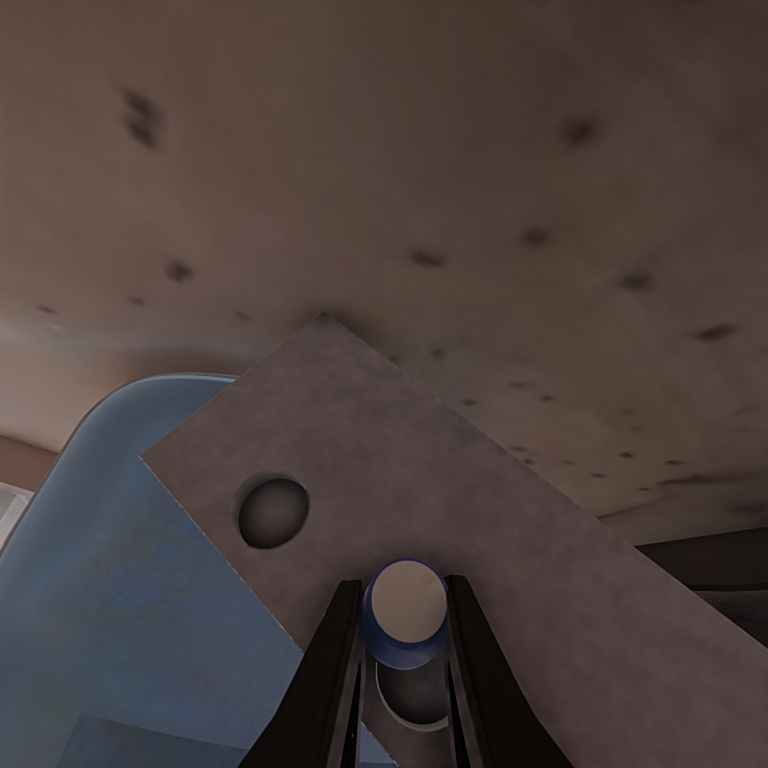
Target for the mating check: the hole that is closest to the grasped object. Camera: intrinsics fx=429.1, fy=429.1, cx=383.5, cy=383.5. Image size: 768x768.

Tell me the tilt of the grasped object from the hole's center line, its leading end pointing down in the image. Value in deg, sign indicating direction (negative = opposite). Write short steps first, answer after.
Leading end at [402, 617]
10 mm back along its center line: [406, 606]
If it were straight, that would be at [403, 615]
The difference has a component of 9.5 px up in the image
At about 5.45 px/mm, that's 9.5 / 5.45 = 1.7 mm
Its back end leans asin(1.7 / 10) = 10° that way, so its leading end points down in the image
Final answer: 10
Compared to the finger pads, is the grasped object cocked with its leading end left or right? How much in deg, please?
Left, 6°
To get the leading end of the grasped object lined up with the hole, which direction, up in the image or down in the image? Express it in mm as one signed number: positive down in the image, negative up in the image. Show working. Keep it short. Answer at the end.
Leading end at [402, 617], hole at [423, 671]
Gap along the axis ≈ 16.6 mm
Pushed straight in, it lands at [400, 620]
Its miss has a component of 50.8 px up in the image
Scale that way ≈ 4.63 px/mm
Offset = 50.8 / 4.63 = 11.0 mm
Final answer: 11.0
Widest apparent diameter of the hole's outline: 115 px
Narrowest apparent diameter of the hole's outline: 95 px
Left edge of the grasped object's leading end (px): [358, 617]
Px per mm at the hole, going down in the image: 4.9
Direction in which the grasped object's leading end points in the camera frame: [-0.05, 0.65, 0.76]
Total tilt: 11°
